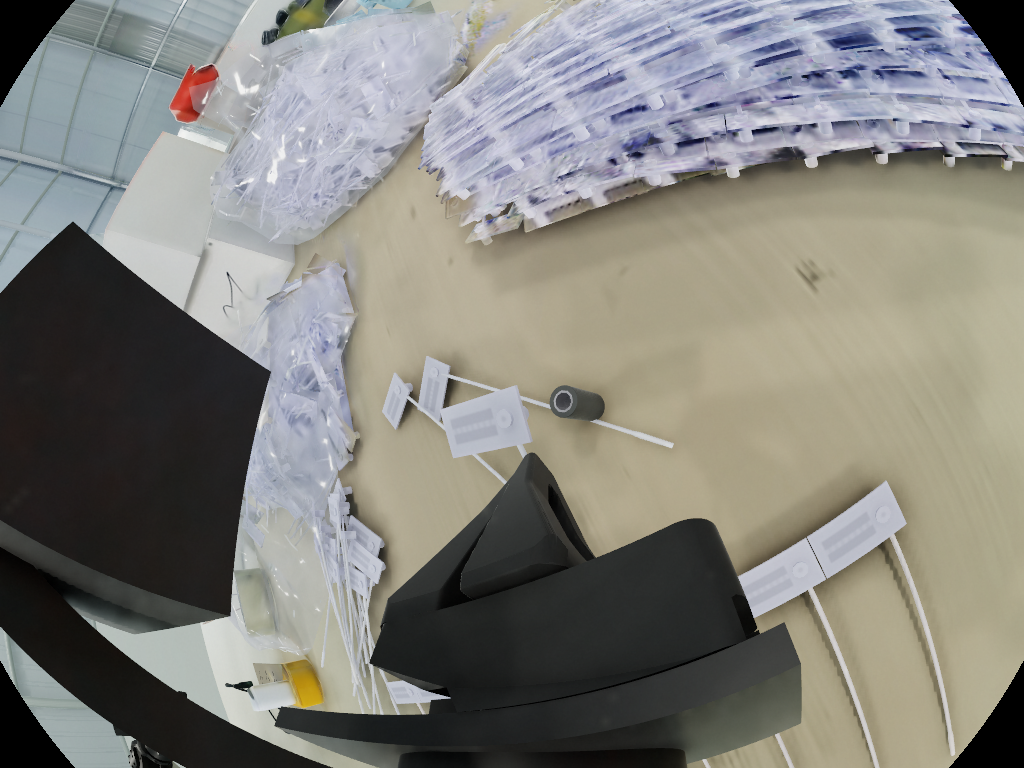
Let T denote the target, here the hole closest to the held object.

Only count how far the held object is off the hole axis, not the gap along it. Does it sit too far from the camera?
No.
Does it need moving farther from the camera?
Yes.
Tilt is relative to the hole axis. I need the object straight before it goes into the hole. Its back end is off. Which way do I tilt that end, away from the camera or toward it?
Away from the camera.
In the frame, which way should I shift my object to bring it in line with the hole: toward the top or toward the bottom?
top
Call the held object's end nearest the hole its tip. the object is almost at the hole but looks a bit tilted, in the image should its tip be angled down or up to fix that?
its tip should be angled down.
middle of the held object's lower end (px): (522, 413)
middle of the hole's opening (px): (563, 401)
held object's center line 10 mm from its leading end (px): (506, 418)
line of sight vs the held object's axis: 34.5°
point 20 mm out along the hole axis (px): (537, 396)
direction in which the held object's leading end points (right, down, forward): [0.56, -0.10, 0.82]
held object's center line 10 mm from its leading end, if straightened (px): (505, 411)
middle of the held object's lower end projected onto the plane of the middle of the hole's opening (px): (562, 418)
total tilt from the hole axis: 14.3°
